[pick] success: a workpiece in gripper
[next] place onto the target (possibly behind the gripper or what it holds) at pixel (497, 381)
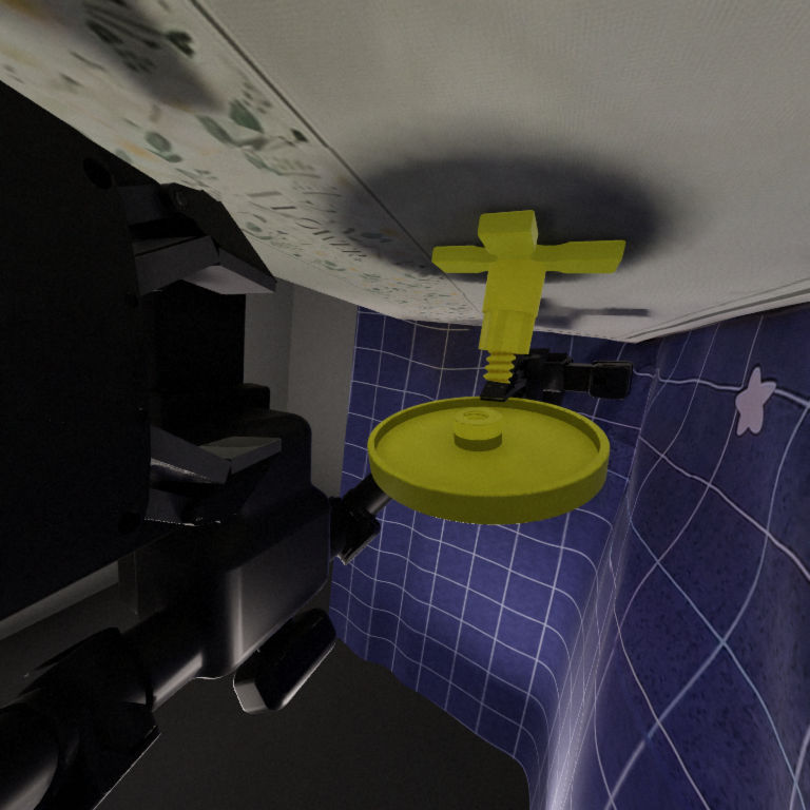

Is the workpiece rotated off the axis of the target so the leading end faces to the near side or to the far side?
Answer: Near side

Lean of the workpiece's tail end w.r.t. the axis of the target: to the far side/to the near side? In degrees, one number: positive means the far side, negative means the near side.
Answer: +11

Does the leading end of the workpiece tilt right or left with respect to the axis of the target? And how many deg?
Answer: Left, 10°

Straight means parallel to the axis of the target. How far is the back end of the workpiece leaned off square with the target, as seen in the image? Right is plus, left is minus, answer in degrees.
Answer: 10°
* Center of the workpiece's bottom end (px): (477, 415)
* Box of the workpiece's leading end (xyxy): [452, 407, 502, 424]
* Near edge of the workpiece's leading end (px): (475, 424)
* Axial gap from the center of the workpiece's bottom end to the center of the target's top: 32.2 mm
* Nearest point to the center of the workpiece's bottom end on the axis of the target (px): (490, 419)
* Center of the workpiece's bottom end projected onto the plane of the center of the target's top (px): (483, 378)
